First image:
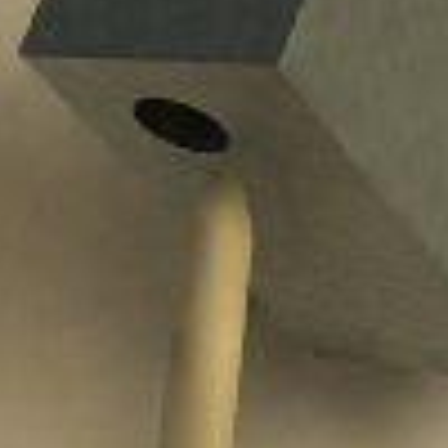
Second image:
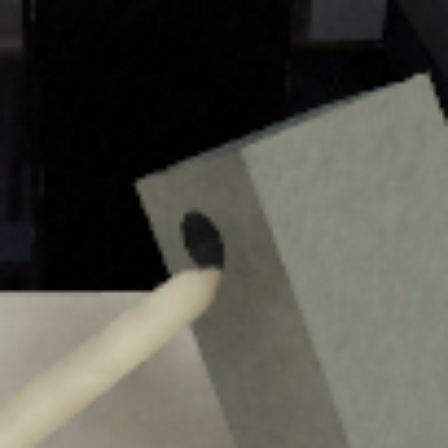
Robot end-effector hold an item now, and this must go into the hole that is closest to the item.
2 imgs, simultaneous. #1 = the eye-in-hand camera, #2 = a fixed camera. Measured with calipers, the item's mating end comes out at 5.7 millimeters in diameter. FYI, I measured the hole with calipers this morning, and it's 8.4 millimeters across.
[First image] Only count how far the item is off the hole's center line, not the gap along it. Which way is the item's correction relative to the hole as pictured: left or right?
Left

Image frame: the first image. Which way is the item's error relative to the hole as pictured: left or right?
Right

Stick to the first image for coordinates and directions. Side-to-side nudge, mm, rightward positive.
-4.7 mm

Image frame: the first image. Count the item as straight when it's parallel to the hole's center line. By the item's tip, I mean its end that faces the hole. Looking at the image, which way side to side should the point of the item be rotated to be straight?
Right

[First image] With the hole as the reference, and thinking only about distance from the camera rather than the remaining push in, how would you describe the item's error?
Further from the camera than the target

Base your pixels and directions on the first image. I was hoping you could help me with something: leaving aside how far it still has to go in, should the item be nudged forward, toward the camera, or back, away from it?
forward

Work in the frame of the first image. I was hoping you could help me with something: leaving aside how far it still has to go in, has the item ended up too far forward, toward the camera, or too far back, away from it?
back
